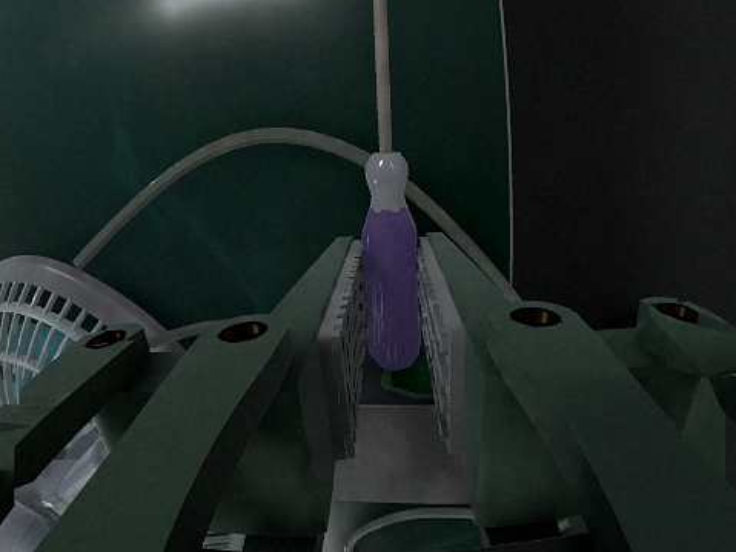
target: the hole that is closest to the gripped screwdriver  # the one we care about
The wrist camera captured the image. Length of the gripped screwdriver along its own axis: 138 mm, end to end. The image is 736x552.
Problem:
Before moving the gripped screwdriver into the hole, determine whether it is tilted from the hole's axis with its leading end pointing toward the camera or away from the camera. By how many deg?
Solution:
Away, 6 degrees
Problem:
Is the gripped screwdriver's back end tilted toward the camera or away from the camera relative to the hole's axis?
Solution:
Toward
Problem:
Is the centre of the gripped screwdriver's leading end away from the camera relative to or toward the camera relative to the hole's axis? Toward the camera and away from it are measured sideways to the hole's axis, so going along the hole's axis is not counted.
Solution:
Away
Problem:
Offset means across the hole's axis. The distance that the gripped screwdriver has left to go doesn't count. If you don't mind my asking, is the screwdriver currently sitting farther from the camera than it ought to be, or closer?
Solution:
farther
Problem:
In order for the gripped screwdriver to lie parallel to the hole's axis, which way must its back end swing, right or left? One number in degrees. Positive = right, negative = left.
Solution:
-1
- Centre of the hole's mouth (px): (424, 375)
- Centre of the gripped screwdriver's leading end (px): (395, 361)
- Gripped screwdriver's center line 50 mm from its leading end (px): (387, 198)
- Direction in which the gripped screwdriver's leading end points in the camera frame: [0.03, 0.88, 0.48]
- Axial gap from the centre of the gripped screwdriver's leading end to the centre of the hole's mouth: 0.8 mm
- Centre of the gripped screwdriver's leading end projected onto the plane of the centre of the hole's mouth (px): (395, 363)
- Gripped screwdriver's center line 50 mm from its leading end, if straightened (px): (385, 195)
